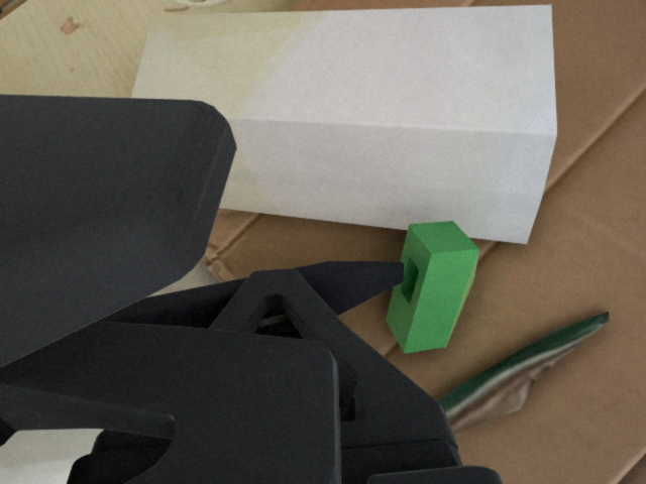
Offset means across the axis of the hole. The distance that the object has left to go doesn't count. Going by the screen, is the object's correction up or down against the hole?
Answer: The correction is down on the screen.
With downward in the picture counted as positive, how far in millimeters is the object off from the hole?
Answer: -3.5 mm
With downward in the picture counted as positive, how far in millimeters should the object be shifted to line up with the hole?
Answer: +3.5 mm
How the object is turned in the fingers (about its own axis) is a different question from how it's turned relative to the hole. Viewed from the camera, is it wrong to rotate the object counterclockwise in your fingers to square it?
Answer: Yes
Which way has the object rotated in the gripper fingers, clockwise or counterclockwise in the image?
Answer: Counterclockwise
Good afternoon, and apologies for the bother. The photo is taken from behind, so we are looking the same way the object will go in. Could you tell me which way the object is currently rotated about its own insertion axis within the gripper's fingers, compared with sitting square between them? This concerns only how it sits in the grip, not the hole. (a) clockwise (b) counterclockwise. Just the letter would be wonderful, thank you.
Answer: b
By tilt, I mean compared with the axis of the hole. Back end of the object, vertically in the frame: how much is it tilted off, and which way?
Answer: 7°, down
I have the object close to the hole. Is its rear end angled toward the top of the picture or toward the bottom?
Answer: Bottom
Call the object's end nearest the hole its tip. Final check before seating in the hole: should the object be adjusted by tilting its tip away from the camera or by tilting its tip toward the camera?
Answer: It should be adjusted by tilting its tip 4° away from the camera.
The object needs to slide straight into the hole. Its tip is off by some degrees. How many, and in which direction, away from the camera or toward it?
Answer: 4 degrees, toward the camera.
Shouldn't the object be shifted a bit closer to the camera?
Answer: No
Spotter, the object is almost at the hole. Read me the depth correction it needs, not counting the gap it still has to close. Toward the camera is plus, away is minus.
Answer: -1.6 mm
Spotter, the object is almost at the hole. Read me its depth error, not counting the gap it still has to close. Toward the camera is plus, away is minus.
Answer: +1.6 mm
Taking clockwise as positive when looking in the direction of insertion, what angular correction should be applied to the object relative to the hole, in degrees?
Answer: 6°
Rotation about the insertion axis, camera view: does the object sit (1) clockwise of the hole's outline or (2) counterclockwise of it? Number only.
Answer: 2
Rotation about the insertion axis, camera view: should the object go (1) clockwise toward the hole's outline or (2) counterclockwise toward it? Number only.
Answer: 1
